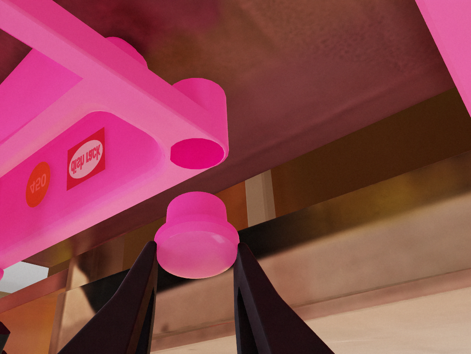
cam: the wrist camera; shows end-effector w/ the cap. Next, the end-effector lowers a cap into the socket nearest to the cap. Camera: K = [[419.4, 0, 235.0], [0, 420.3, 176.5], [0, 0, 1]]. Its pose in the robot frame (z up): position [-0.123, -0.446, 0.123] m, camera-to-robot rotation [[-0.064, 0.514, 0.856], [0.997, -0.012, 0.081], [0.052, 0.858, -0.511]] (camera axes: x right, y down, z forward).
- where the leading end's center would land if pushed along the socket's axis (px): (196, 144)
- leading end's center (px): (196, 212)

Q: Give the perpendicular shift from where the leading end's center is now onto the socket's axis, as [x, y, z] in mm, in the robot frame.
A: [7.1, -0.2, 0.0]

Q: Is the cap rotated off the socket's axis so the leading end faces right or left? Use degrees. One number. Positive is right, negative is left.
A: 0
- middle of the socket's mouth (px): (196, 154)

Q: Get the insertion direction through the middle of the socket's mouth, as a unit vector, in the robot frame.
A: [0.00, 0.00, -1.00]

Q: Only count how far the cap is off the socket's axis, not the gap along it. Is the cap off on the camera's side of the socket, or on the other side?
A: the camera's side
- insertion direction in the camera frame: [-0.05, -0.86, 0.51]

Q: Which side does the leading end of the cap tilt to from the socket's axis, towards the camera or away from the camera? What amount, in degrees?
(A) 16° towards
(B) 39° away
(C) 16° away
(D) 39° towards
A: C

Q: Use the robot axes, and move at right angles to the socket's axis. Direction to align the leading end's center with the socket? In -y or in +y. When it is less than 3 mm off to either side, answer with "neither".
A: neither
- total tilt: 16°
